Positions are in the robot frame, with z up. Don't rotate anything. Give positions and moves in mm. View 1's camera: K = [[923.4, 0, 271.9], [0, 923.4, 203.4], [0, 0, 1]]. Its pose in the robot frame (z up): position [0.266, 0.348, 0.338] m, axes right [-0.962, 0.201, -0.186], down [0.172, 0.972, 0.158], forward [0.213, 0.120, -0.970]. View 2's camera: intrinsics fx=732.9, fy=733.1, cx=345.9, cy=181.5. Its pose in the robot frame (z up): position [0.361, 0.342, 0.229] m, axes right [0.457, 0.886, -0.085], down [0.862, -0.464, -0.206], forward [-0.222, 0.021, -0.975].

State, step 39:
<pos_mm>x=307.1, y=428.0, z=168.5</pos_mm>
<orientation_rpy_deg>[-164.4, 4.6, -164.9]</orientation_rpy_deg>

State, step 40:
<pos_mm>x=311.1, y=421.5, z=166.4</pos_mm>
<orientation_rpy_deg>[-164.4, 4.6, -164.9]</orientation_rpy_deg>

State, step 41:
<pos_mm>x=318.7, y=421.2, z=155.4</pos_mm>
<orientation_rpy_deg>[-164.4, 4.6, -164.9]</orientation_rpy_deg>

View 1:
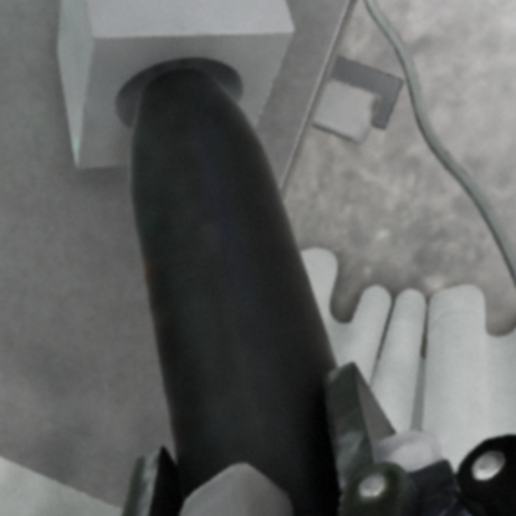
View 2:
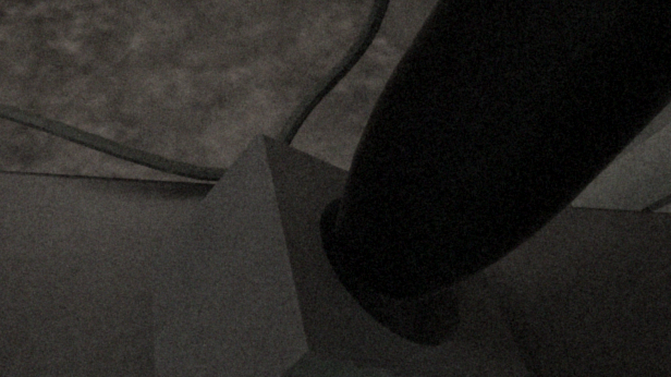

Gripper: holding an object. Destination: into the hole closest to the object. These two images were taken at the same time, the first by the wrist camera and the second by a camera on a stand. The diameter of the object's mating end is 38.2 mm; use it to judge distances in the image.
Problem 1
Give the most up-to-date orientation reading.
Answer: [-164.4, 4.6, -164.9]
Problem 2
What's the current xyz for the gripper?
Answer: x=318.7, y=421.2, z=155.4
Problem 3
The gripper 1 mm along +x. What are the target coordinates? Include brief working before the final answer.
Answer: Now at x=318.7, y=421.2, z=155.4
Move by x=1.0, y=0.0, z=0.0
x: 318.7 + 1.0 = 319.7
y: 421.2 + 0.0 = 421.2
z: 155.4 + 0.0 = 155.4
=> x=319.7, y=421.2, z=155.4
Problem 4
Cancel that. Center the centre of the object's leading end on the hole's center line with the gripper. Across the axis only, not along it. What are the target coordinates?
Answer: x=320.4, y=424.3, z=150.9
